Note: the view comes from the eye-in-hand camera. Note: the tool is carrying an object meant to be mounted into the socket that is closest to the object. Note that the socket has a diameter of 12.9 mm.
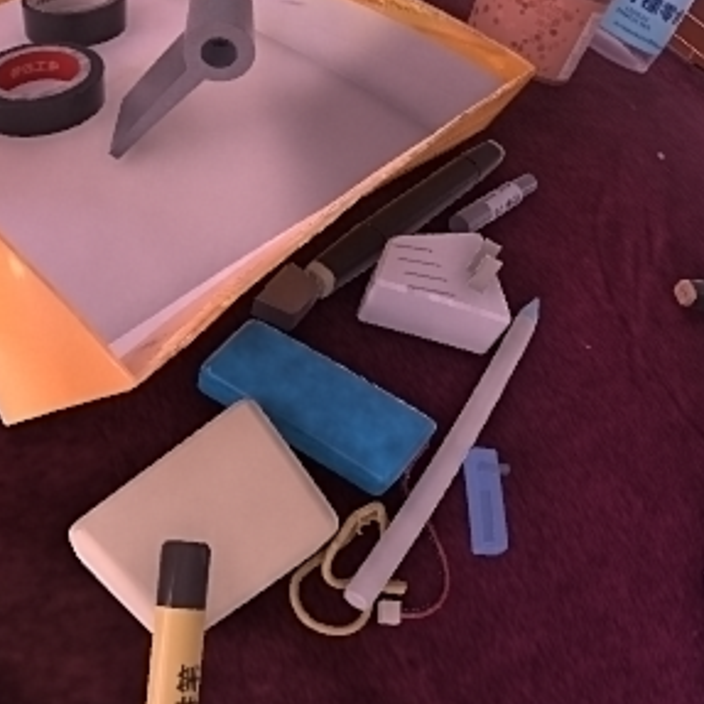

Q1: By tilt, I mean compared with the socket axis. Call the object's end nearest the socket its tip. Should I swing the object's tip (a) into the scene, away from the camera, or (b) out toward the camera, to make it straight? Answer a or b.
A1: a

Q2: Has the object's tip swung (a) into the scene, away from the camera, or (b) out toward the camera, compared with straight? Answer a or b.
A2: b
